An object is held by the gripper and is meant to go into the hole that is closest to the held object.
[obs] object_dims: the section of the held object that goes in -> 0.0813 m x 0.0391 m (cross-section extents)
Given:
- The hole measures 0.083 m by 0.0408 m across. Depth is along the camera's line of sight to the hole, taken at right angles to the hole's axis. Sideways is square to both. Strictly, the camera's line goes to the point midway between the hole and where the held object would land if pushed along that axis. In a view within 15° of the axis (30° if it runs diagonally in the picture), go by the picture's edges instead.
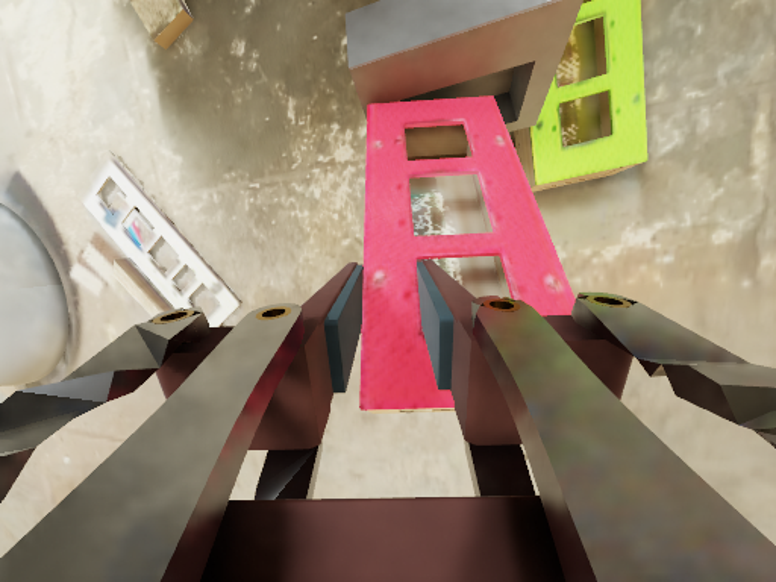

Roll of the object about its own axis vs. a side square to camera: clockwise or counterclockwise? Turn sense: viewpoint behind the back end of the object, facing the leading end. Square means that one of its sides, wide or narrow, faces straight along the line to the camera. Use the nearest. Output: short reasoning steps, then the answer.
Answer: Across its leading end, its midline runs from [370, 134] to [484, 127]
Square to the camera, that would run from [373, 147] to [487, 112]
So it's rolled about 14° clockwise
Answer: clockwise

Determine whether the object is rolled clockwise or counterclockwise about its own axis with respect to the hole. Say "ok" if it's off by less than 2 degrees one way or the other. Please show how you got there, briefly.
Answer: Across its leading end, its midline runs from [370, 134] to [484, 127]
Matched to the hole, that would run from [372, 144] to [486, 115]
So it's rolled about 11° clockwise
Answer: clockwise

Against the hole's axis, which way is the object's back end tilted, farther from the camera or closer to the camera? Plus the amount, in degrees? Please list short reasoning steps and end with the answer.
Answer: Leading end at [427, 130]
50 mm back along its center line: [434, 178]
If it were straight, that would be at [437, 190]
The difference has a component of 10.5 px closer to the camera
At about 0.98 px/mm, that's 10.5 / 0.98 = 10.7 mm
Its back end leans asin(10.7 / 50) = 12° that way, so its leading end points farther from the camera
Answer: 12 degrees closer

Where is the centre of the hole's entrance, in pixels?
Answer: [461, 111]

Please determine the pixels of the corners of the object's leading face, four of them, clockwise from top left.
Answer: [367, 104], [493, 95], [477, 152], [373, 159]

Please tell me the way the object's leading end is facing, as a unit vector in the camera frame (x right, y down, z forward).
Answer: [-0.02, -0.89, 0.46]

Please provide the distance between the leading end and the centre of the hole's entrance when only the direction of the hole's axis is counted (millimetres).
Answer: 6.6

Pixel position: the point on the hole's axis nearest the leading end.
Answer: [463, 118]

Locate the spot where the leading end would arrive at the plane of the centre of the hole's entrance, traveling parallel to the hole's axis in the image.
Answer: [426, 123]
